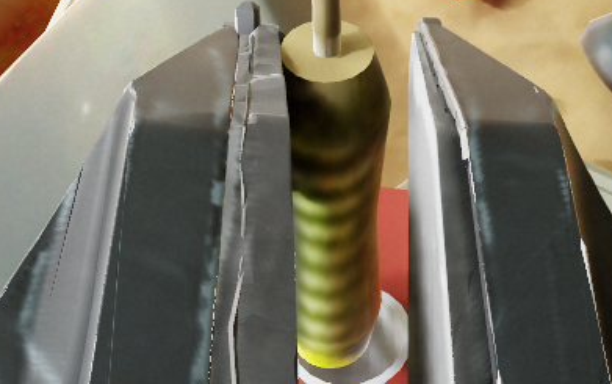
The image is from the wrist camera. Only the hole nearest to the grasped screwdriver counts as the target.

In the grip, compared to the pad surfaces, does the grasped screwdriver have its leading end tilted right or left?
right
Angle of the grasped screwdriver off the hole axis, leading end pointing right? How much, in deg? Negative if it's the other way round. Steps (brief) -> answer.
Leading end at (331, 335)
30 mm back along its center line: (328, 135)
If it were straight, that would be at (318, 135)
The difference has a component of 10.4 px right
At about 11.13 px/mm, that's 10.4 / 11.13 = 0.9 mm
Its tail end leans asin(0.9 / 30) = 2° that way, so its leading end points left
So: -2
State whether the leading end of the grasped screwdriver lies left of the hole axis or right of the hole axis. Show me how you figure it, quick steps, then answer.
Leading end at (331, 335), hole at (347, 336)
Gap along the axis ≈ 0.5 mm
Pushed straight in, it lands at (331, 338)
Its miss has a component of 15.7 px left
Scale that way ≈ 9.52 px/mm
Offset = 15.7 / 9.52 = 1.6 mm
So: left
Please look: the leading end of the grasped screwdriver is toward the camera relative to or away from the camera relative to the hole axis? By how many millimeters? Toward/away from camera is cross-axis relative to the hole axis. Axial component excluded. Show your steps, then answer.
Leading end at (331, 335), hole at (347, 336)
Gap along the axis ≈ 0.5 mm
Pushed straight in, it lands at (331, 338)
Its miss has a component of 0.6 px toward the camera
Scale that way ≈ 7.96 px/mm
Offset = 0.6 / 7.96 = 0.1 mm
So: 0.1 mm toward
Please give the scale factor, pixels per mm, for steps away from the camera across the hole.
8.0
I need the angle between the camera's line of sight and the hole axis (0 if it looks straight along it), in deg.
36
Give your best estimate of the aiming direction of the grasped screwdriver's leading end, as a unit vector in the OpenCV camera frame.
[-0.03, 0.76, 0.65]
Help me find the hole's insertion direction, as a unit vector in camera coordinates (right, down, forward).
[0.00, 0.76, 0.65]
